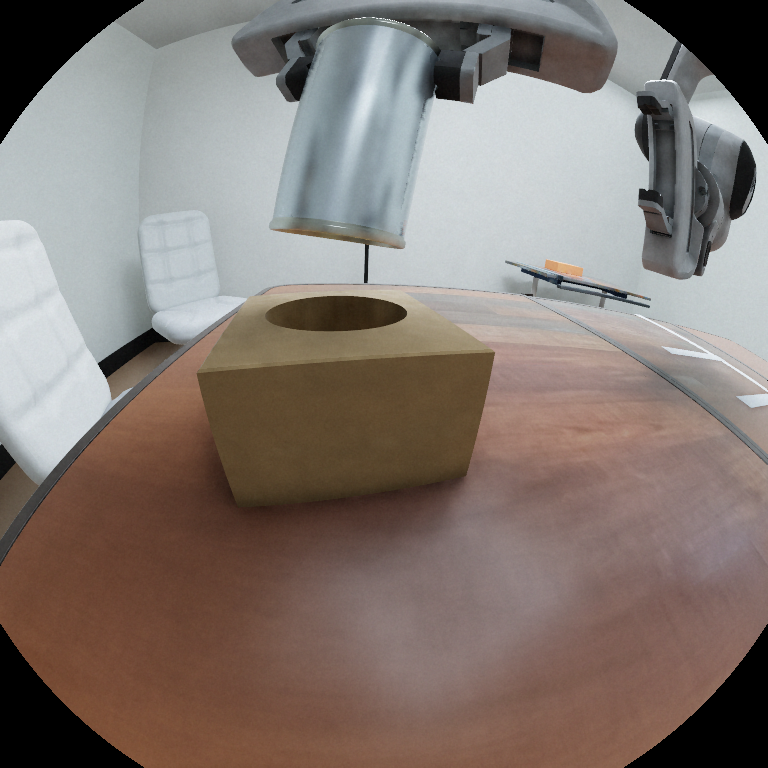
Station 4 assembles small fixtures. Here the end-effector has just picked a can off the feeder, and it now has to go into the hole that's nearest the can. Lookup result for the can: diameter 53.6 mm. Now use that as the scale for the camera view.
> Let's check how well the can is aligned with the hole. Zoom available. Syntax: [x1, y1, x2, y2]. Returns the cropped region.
[80, 0, 510, 430]
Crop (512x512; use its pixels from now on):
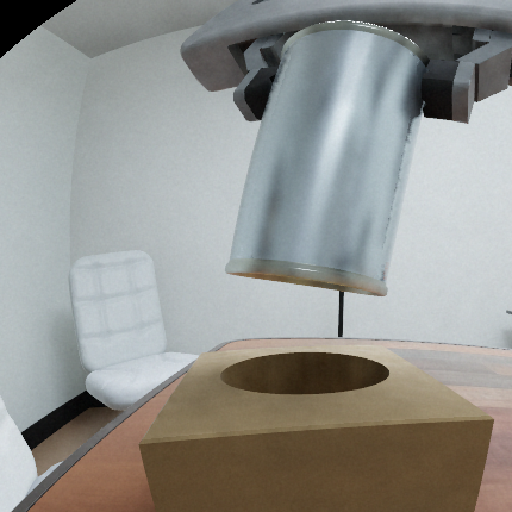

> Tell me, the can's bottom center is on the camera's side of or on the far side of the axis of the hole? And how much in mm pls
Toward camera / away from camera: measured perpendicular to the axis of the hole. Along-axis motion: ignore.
0.0 mm

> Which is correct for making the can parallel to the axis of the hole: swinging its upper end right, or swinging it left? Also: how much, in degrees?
left, 9 degrees

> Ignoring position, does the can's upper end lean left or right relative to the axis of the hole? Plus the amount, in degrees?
right, 9 degrees

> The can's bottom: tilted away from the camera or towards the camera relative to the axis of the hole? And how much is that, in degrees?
towards, 3 degrees

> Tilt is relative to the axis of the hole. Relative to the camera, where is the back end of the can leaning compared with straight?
Away from the camera
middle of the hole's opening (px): [304, 368]
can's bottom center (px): [305, 283]
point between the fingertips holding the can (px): [341, 103]
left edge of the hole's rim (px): [222, 371]
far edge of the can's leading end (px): [305, 285]
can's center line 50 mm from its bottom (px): [334, 147]
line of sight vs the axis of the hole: 76 degrees
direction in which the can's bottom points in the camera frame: [-0.19, 0.90, 0.38]
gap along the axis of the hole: 29.6 mm
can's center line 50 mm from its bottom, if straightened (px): [311, 141]
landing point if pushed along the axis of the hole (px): [305, 368]
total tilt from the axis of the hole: 10 degrees
